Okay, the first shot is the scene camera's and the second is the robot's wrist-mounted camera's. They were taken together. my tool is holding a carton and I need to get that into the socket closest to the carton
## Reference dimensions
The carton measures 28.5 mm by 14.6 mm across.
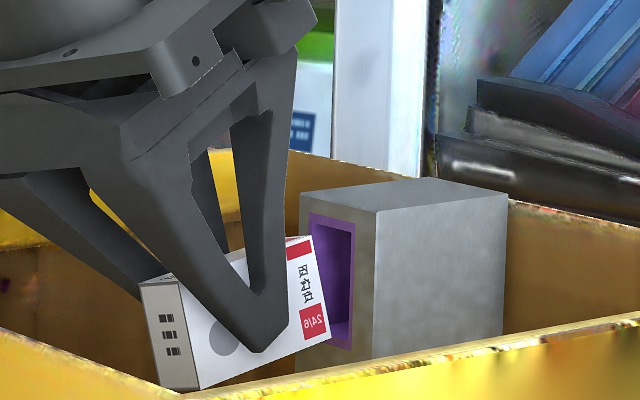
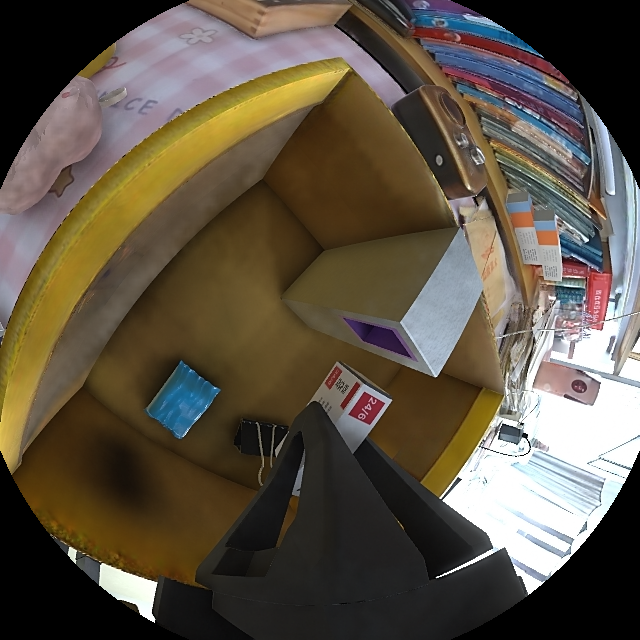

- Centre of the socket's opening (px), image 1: (329, 281)
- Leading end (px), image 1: (303, 287)
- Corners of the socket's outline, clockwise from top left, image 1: (311, 222), (351, 232), (348, 341), (309, 329)
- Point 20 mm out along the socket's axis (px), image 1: (274, 290)
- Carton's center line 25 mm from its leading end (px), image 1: (243, 309)
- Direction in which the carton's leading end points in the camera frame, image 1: [0.63, -0.21, 0.75]
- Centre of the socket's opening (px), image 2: (375, 336)
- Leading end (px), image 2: (363, 377)
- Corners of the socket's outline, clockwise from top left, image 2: (342, 317), (392, 330), (412, 358), (363, 341)
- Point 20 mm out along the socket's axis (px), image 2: (344, 376)
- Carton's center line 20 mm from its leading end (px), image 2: (335, 417)
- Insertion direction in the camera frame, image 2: [0.63, -0.74, 0.21]
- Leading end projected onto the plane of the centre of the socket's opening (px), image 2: (385, 347)
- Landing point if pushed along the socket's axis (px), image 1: (346, 280)
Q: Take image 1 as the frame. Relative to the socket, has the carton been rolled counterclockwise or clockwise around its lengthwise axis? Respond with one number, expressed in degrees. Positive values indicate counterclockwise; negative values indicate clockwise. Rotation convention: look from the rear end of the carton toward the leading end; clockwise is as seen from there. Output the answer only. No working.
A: +12
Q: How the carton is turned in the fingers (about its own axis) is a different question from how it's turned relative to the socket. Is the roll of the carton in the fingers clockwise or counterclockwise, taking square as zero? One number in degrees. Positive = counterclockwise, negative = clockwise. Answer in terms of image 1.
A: +1
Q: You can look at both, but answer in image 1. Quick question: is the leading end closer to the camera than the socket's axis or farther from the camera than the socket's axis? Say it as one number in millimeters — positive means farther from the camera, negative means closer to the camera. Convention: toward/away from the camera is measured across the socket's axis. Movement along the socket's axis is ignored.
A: -7.0
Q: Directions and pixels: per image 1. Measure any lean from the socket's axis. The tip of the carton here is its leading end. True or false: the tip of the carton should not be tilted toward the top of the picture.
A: True
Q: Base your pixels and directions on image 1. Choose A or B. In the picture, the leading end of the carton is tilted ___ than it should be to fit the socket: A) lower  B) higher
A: B
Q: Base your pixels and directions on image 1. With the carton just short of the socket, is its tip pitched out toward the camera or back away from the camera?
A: Back away from the camera
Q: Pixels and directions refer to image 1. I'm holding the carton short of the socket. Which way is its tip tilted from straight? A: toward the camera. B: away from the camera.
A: B
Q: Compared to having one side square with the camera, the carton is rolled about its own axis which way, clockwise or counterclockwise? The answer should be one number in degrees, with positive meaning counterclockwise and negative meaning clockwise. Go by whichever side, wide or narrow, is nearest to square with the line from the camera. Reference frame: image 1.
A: -12
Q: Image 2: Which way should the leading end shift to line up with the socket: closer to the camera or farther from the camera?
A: Closer
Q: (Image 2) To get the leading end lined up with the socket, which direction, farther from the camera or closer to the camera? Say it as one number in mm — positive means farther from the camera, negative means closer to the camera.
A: -3.3
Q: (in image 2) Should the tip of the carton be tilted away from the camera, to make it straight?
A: Yes
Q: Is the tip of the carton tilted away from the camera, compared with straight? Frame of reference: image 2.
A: No
